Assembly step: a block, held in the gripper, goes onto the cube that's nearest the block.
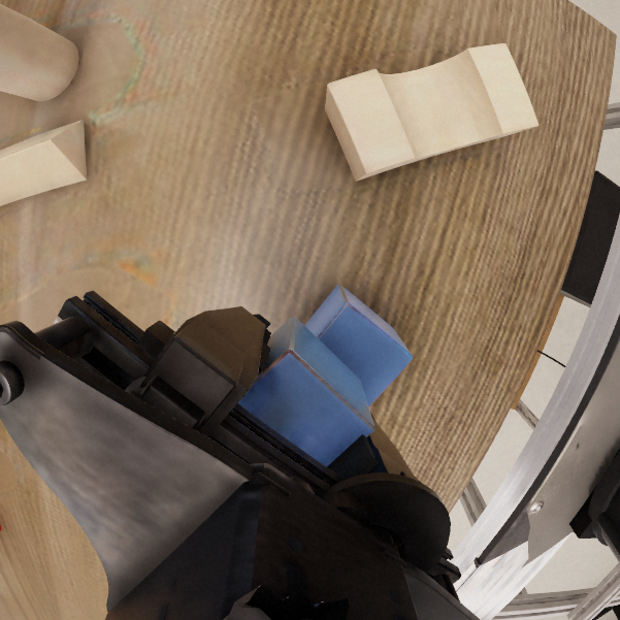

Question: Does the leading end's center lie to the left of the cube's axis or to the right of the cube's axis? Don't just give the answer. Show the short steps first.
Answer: Leading end at (292, 379), cube at (351, 367)
Gap along the axis ≈ 5.1 mm
Pushed straight on, it lands at (293, 372)
Its miss has a component of 58.6 px to the left
Scale that way ≈ 3.18 px/mm
Offset = 58.6 / 3.18 = 18.4 mm
Final answer: Left
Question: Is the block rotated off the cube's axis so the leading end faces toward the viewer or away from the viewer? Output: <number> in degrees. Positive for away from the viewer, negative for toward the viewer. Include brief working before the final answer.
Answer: Leading end at (292, 379)
20 mm back along its center line: (290, 411)
If it were straight, that would be at (290, 413)
The difference has a component of 2.2 px toward the viewer
At about 3.38 px/mm, that's 2.2 / 3.38 = 0.7 mm
Its rear end leans asin(0.7 / 20) = 2° that way, so its leading end points away from the viewer
Final answer: 2
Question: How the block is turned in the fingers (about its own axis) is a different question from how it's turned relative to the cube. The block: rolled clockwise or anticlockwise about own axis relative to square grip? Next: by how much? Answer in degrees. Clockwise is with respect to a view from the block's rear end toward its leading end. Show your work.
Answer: Across its leading end, its midline runs from (256, 346) to (326, 410)
Square in the fingers, that would run from (254, 349) to (329, 408)
So it's rolled about 5° clockwise
Final answer: Clockwise, 5 degrees
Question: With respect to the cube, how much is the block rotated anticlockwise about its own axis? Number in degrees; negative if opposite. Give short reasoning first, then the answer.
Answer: Across its leading end, its midline runs from (256, 346) to (326, 410)
Matched to the cube, that would run from (252, 351) to (330, 406)
So it's rolled about 7° clockwise
Final answer: -7
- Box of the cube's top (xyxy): [284, 301, 417, 424]
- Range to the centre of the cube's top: 12.1 cm
